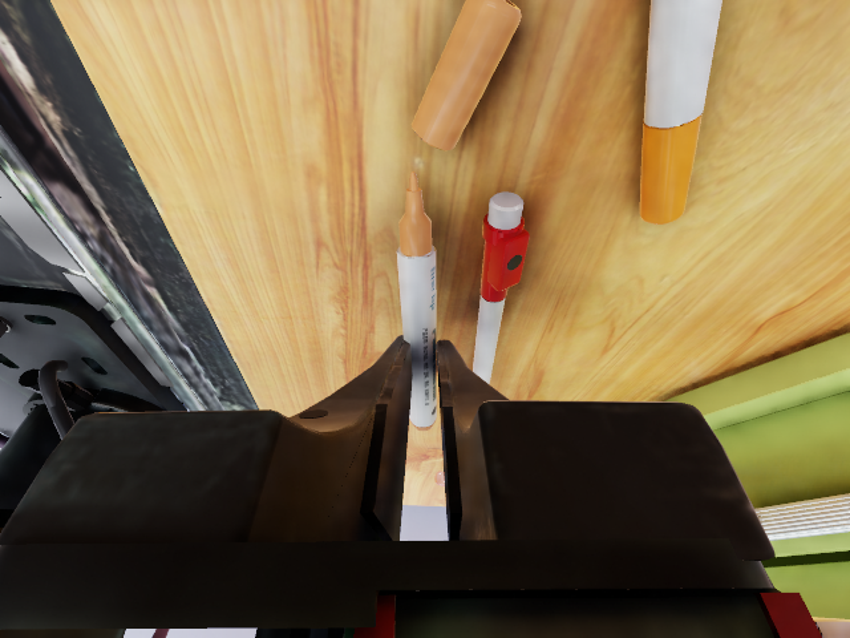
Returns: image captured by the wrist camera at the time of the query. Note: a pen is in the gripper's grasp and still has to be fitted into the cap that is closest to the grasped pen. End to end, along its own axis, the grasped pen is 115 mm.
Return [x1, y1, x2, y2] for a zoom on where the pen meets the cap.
[300, 90, 510, 300]
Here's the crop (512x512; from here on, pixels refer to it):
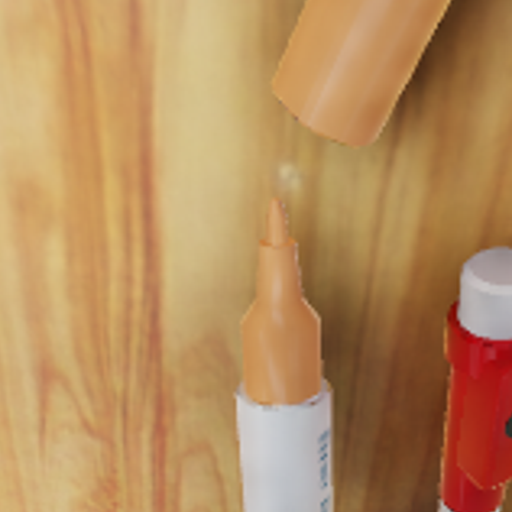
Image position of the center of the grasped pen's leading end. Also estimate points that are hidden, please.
[275, 198]
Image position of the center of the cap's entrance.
[323, 113]
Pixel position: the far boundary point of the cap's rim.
[331, 96]
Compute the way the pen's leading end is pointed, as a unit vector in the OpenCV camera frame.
[-0.02, -0.79, -0.61]
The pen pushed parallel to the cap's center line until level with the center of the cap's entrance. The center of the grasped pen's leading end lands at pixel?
[316, 112]
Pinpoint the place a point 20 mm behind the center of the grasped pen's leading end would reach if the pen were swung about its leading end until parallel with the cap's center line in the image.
[213, 328]
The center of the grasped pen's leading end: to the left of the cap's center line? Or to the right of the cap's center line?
Left
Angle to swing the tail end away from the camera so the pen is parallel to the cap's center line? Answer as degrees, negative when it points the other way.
8.3
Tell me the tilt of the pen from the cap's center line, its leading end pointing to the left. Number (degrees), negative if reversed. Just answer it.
28.4
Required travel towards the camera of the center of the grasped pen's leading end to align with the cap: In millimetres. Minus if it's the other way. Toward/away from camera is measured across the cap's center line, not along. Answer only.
-1
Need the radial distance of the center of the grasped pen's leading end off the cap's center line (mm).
1 mm
